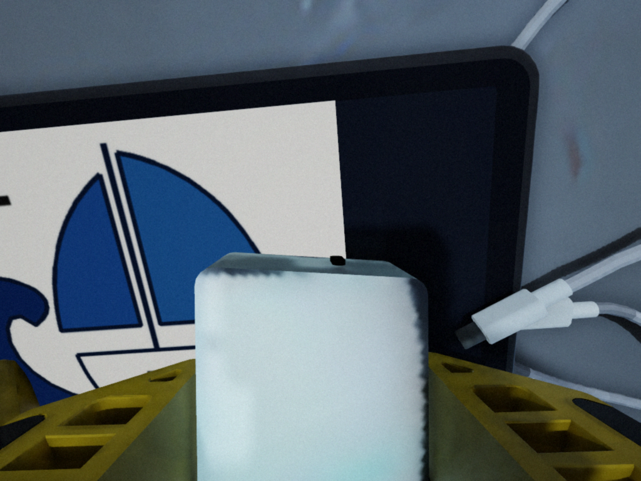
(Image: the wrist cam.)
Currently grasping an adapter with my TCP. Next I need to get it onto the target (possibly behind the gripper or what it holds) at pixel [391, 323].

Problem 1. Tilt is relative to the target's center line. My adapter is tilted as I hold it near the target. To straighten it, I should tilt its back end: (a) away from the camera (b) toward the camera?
a
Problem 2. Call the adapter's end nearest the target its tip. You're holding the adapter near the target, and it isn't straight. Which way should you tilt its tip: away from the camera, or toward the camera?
toward
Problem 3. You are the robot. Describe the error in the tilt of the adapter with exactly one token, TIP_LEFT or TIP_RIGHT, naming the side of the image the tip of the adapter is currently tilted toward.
TIP_LEFT
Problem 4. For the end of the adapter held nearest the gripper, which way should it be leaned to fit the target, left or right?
left
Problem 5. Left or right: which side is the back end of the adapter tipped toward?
Right
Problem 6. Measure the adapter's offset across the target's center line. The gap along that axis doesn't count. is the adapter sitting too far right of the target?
no
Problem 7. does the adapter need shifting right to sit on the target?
yes
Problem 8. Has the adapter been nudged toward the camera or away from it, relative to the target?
Toward it
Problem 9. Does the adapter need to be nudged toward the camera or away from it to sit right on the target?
Away from it
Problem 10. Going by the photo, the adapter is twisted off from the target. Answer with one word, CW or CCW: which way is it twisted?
CW
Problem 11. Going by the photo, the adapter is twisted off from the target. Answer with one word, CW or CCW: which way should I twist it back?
CCW
